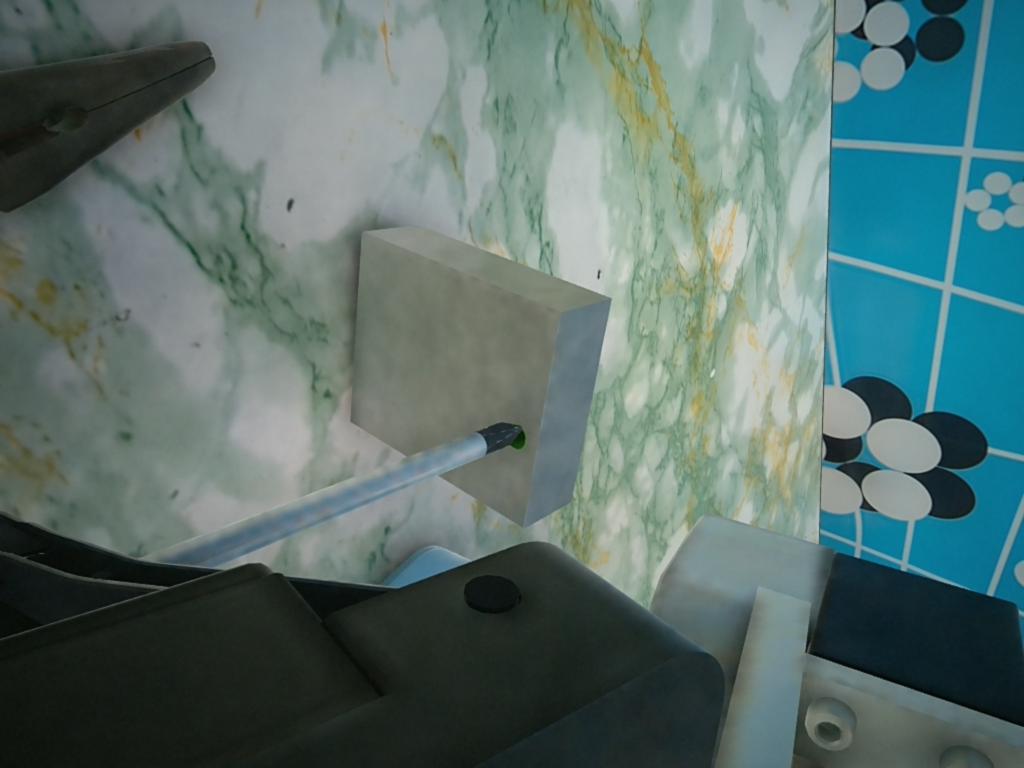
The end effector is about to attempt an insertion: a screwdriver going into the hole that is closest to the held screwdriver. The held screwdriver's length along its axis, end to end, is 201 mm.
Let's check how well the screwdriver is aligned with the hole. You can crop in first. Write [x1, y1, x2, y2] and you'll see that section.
[420, 340, 570, 490]
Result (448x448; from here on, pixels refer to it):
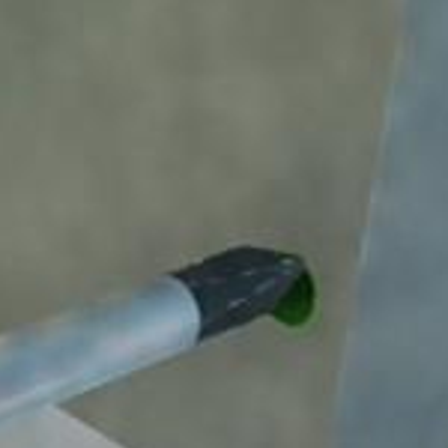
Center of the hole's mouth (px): [284, 287]
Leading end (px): [300, 261]
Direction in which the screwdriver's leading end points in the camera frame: [0.66, -0.22, 0.71]
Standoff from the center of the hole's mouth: 6.1 mm
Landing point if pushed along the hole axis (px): [348, 241]
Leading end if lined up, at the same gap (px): [237, 308]
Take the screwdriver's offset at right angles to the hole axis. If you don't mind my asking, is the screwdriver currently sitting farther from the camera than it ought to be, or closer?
closer
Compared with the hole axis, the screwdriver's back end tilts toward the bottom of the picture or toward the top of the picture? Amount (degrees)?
Up, 1°
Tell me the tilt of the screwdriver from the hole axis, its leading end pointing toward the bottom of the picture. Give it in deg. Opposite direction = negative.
1
